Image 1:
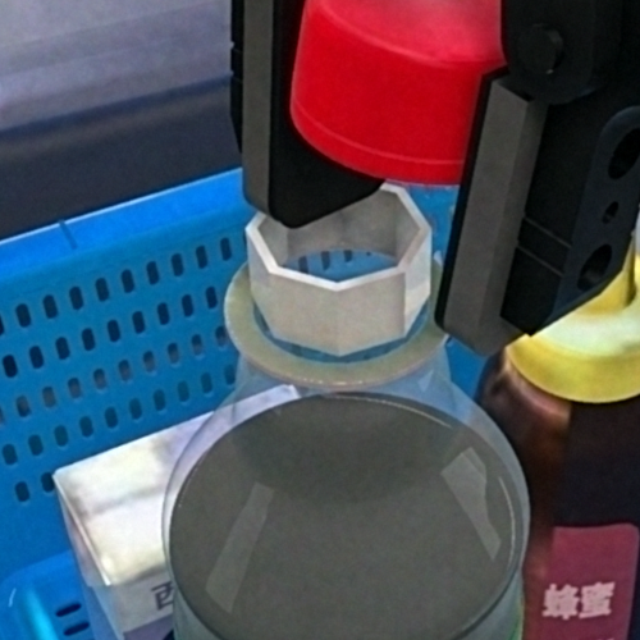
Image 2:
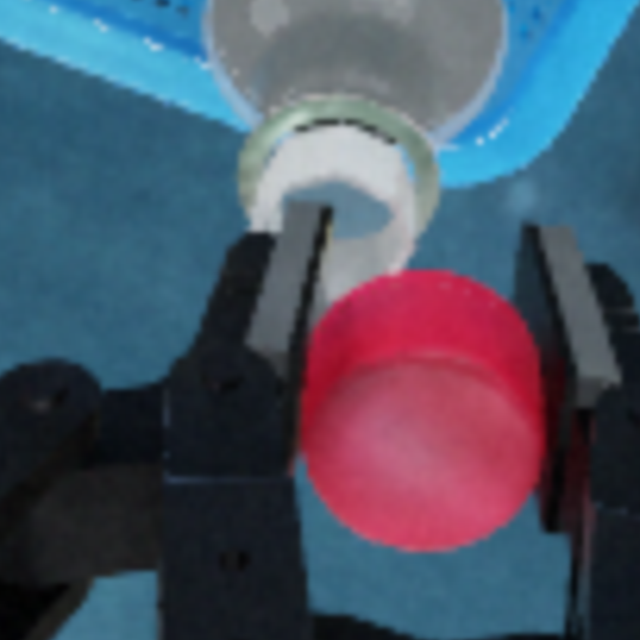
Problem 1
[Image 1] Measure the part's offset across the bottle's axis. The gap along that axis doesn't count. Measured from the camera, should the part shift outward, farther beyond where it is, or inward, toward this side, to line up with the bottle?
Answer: Outward
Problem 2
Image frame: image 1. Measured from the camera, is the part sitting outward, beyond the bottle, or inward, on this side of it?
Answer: Inward
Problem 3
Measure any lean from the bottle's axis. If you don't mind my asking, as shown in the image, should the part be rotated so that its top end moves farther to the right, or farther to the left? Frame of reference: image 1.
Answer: Its top end should move 6° farther to the left.
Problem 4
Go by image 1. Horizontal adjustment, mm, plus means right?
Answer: -10 mm
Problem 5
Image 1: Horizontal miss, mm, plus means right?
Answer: 10 mm
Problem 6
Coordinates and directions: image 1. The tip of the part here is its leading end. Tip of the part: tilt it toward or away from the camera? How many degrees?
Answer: Away, 7°
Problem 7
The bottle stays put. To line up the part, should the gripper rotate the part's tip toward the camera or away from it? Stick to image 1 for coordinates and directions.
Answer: Rotate the tip 7° away from the camera.
